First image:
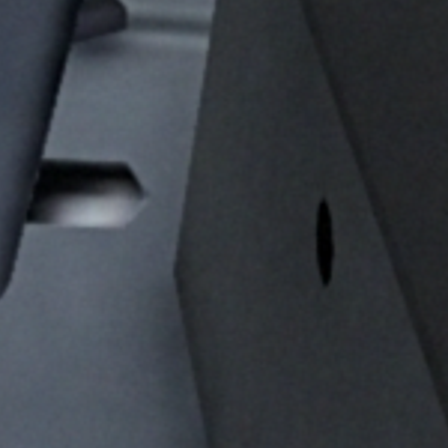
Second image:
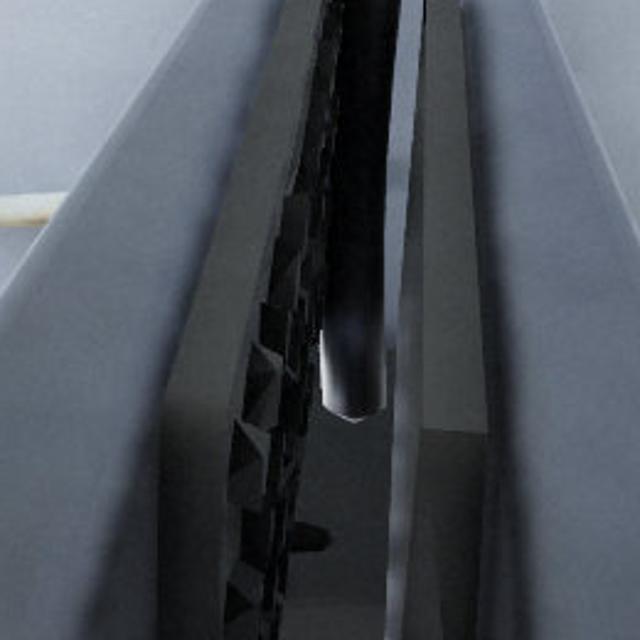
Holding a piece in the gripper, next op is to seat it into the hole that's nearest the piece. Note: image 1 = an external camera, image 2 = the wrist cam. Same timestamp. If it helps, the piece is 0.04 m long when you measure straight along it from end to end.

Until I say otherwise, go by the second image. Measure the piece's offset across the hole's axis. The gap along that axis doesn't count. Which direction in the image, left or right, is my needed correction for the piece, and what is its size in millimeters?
Left, 4.1 mm
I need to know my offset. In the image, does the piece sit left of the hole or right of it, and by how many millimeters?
Right of it, 4.1 mm
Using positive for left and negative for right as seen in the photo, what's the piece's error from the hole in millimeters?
-4.1 mm
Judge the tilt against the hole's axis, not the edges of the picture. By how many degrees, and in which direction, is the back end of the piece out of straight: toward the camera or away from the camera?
2°, toward the camera
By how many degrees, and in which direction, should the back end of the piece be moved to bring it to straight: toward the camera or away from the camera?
2°, away from the camera
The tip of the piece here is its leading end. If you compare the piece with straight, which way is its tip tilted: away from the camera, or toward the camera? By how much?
Away from the camera, 2 degrees
